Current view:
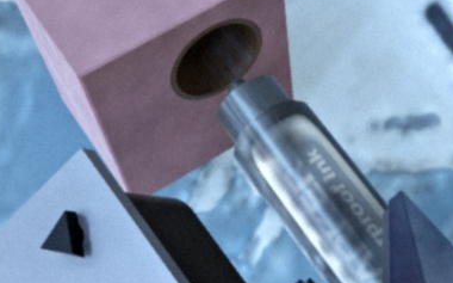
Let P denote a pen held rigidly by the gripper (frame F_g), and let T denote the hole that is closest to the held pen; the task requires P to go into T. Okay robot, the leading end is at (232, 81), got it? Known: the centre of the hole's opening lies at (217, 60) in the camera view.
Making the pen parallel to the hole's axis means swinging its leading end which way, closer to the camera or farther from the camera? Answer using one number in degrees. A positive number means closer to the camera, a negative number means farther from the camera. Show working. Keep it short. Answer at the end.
If it were straight, the pen would be seen about 57° from end-on
It's seen about 62° from end-on
Its back end leans 62 - 57 = 5° farther from the camera, so its leading end points closer to the camera
So: -5
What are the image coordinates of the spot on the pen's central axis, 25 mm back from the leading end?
(295, 162)
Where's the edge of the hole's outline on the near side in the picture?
(199, 38)
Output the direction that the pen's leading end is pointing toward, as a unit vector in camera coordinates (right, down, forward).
[-0.58, -0.75, 0.31]
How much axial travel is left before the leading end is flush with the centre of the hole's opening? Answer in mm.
7.0 mm
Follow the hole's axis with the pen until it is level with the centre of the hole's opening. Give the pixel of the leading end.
(216, 61)
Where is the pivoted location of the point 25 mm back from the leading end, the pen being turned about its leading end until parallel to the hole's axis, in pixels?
(293, 158)
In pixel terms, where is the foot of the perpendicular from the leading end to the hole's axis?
(233, 80)
